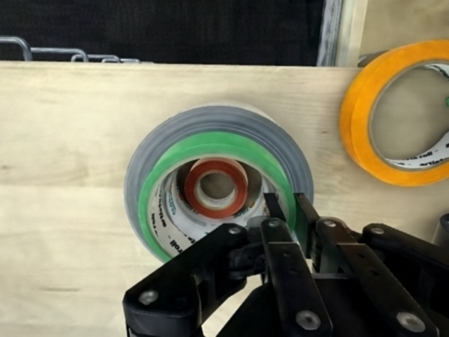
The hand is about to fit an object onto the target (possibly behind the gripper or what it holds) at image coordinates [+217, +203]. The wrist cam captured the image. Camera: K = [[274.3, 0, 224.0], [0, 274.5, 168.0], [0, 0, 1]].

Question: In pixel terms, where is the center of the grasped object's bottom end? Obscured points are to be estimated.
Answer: (218, 197)
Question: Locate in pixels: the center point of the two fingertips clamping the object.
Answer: (284, 207)
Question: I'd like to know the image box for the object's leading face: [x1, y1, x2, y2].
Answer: [149, 131, 288, 252]
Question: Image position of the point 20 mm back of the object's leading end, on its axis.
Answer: (216, 214)
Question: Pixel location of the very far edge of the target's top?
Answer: (208, 280)
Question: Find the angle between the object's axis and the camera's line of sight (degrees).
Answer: 29 degrees
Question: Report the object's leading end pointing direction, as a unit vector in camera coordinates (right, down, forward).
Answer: [0.03, -0.39, 0.92]
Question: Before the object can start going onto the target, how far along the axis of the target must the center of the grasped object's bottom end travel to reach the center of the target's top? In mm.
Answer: 18 mm
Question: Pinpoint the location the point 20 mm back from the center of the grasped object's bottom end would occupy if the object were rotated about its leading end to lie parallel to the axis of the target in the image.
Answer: (216, 212)
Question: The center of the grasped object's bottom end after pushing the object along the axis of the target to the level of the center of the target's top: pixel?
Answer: (219, 187)
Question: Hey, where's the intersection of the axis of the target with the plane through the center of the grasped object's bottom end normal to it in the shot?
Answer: (216, 214)
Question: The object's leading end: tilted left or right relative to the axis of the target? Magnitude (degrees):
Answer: Left, 1 degree
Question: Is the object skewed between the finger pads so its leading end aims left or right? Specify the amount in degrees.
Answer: 0 degrees
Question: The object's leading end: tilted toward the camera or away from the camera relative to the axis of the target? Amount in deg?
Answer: Toward, 4 degrees
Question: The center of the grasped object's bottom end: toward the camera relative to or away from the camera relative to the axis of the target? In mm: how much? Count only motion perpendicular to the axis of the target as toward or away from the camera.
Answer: Toward, 12 mm
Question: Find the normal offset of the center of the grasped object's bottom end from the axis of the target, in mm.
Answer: 12 mm
